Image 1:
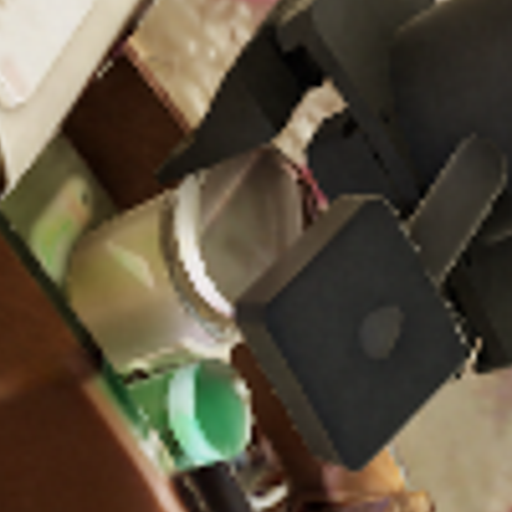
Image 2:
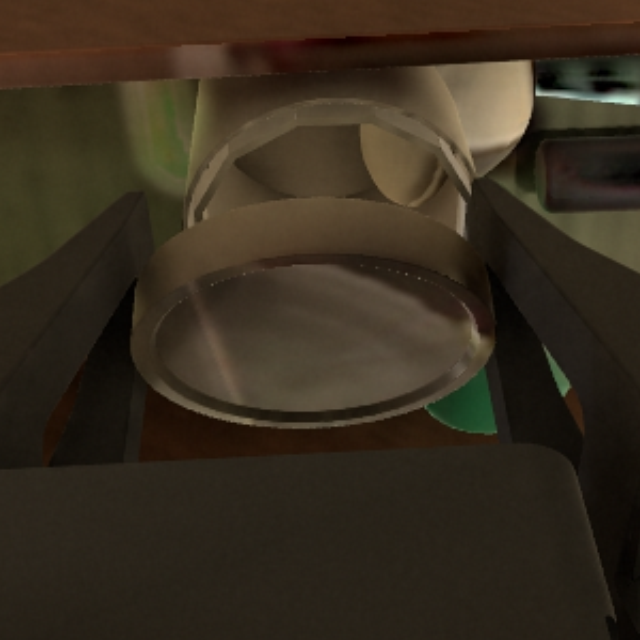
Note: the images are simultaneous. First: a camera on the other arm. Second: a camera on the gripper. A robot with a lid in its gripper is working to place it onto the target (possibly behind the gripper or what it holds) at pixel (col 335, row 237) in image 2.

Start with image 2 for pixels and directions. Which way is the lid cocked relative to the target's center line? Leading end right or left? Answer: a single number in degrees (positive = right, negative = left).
1.1

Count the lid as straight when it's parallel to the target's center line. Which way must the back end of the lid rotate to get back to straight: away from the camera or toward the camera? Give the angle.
Toward the camera, 19.0°
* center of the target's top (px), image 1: (217, 260)
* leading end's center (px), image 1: (245, 232)
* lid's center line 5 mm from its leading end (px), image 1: (253, 230)
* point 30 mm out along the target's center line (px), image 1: (284, 230)
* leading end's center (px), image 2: (313, 300)
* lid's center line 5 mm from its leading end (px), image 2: (315, 329)
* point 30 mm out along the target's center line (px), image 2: (347, 364)
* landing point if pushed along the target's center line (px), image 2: (310, 237)
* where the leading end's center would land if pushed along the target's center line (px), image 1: (210, 249)

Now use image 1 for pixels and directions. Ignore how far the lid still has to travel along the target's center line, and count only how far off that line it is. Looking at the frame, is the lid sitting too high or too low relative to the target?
Too high
